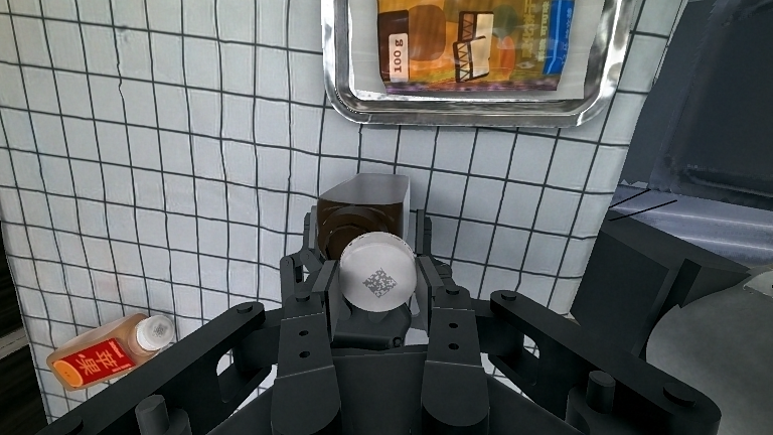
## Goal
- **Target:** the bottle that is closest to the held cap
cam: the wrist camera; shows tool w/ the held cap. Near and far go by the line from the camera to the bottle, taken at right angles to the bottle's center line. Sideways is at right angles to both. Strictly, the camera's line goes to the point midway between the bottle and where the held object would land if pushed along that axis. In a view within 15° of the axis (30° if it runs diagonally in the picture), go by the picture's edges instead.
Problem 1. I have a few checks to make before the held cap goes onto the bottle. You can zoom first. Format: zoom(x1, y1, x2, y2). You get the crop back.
zoom(290, 190, 490, 390)
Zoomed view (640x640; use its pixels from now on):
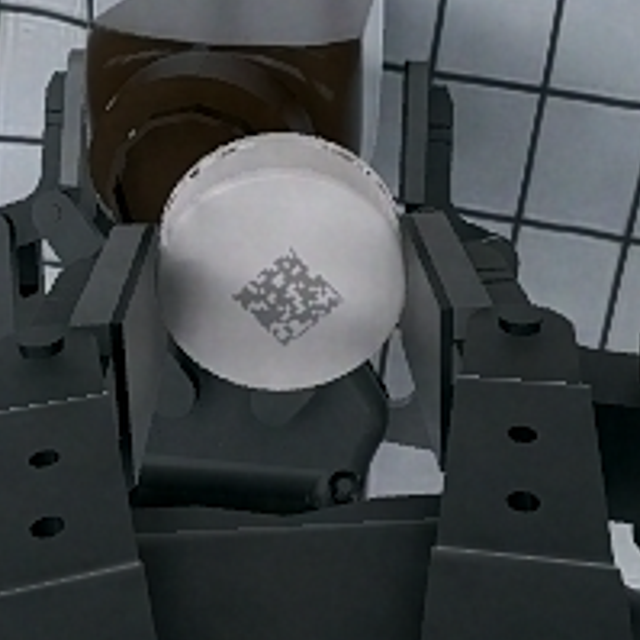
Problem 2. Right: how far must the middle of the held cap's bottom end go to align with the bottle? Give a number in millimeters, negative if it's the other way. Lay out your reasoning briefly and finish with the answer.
Leading end at (281, 244), bottle at (192, 197)
Gap along the axis ≈ 23.7 mm
Pushed straight on, it lands at (298, 188)
Its miss has a component of 92.8 px right
Scale that way ≈ 5.42 px/mm
Offset = 92.8 / 5.42 = 17.1 mm
So: -17.1
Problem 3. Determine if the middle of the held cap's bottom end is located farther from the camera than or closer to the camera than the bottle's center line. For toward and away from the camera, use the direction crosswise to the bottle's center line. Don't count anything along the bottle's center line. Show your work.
Leading end at (281, 244), bottle at (192, 197)
Gap along the axis ≈ 23.7 mm
Pushed straight on, it lands at (298, 188)
Its miss has a component of 50.8 px closer to the camera
Scale that way ≈ 4.99 px/mm
Offset = 50.8 / 4.99 = 10.2 mm
So: closer
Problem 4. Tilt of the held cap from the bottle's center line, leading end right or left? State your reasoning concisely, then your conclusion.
Leading end at (281, 244)
10 mm back along its center line: (281, 277)
If it were straight, that would be at (272, 272)
The difference has a component of 10.5 px right
At about 6.63 px/mm, that's 10.5 / 6.63 = 1.6 mm
Its rear end leans asin(1.6 / 10) = 9° that way, so its leading end points left
So: left
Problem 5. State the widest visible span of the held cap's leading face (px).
242
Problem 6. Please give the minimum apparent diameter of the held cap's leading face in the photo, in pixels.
213
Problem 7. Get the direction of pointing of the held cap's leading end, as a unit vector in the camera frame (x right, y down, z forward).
[-0.04, -0.35, 0.94]
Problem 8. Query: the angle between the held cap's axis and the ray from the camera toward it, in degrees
29
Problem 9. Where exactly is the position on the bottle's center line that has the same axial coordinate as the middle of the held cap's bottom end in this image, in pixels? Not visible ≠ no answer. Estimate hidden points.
(161, 253)
